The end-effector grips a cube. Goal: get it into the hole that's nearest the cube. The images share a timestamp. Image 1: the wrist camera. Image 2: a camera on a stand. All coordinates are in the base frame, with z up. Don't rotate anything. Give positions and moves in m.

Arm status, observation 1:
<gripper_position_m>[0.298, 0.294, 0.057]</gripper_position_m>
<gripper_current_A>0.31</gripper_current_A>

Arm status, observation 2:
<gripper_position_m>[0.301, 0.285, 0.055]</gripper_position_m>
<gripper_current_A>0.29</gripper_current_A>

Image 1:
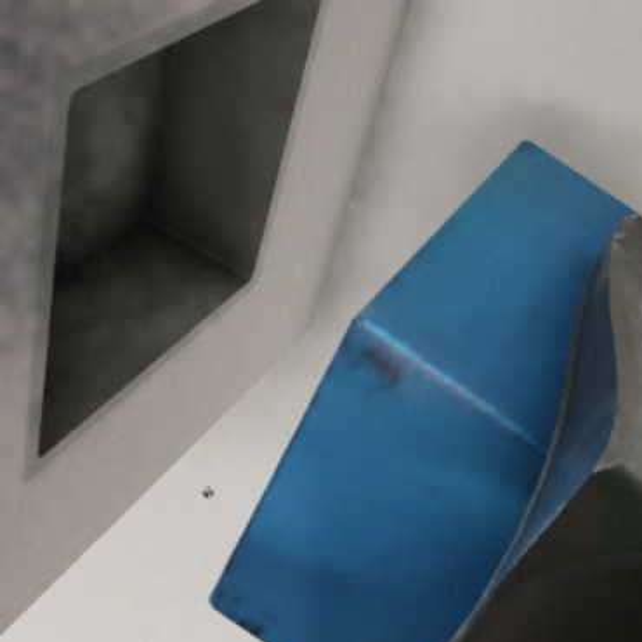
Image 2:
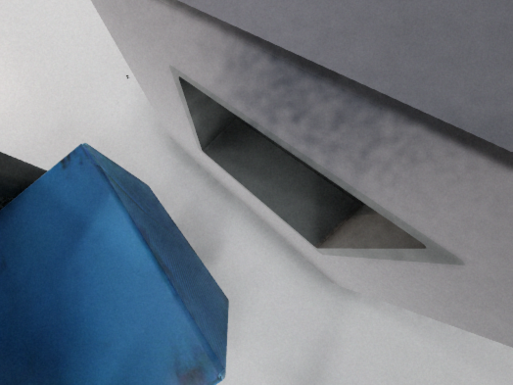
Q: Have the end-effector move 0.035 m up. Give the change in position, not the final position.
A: [0.000, 0.000, 0.035]
